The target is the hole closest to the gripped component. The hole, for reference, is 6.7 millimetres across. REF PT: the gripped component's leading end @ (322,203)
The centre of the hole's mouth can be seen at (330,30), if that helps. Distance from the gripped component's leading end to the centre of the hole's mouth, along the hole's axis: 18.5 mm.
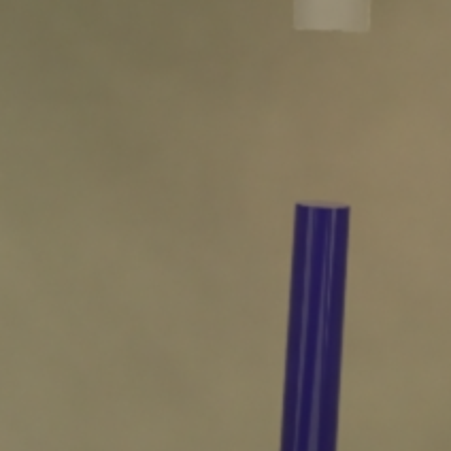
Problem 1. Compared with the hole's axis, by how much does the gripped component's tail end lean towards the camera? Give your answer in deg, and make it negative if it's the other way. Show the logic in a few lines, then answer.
If it were straight, the gripped component would be seen about 102° from end-on
It's seen about 97° from end-on
Its tail end leans 102 - 97 = 5° closer to the camera, so its leading end points farther from the camera
Answer: 5
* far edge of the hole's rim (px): (330,30)
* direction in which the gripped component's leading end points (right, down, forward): [0.06, -1.00, -0.06]
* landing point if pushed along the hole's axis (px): (332,30)
